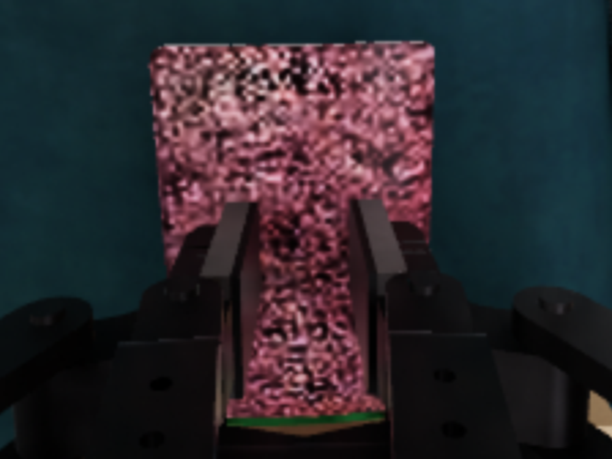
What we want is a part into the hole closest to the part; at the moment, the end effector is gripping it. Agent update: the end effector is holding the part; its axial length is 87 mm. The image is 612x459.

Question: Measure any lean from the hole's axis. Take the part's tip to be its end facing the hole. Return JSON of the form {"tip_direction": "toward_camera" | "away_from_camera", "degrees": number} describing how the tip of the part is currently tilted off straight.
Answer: {"tip_direction": "away_from_camera", "degrees": 3.8}
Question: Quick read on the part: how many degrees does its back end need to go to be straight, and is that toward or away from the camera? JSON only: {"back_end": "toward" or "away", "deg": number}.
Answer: {"back_end": "away", "deg": 3.8}
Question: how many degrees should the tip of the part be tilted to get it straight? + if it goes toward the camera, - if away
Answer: +3.8°
